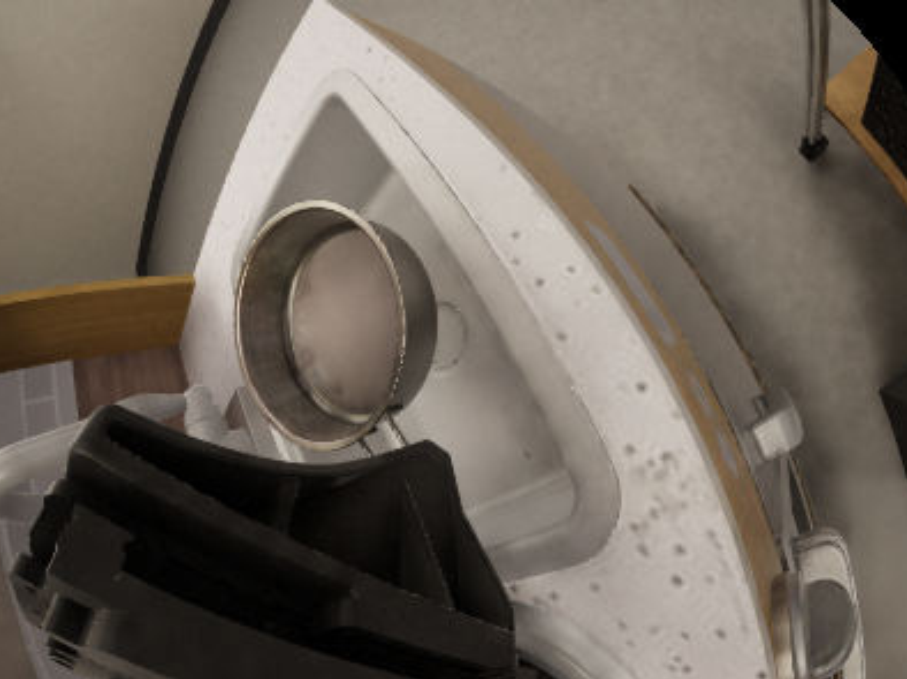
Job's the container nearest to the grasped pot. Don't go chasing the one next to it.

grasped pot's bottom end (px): (353, 323)
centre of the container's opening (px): (336, 340)
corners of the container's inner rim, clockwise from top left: (330, 83), (590, 519), (353, 590), (234, 274)
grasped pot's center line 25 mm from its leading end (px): (309, 326)
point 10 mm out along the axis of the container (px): (319, 341)
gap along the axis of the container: 9.3 mm
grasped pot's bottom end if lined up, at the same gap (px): (320, 341)
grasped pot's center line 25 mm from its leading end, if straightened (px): (302, 325)
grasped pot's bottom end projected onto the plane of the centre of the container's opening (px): (370, 323)

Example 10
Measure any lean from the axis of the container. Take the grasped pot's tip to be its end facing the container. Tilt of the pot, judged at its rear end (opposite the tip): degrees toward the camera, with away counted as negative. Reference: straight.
10°

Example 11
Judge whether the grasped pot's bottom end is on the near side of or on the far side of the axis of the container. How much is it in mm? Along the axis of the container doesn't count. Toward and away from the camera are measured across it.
near side, 26.6 mm

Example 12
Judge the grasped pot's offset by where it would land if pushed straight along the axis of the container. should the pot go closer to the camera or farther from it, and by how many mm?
farther from the camera, 26.6 mm
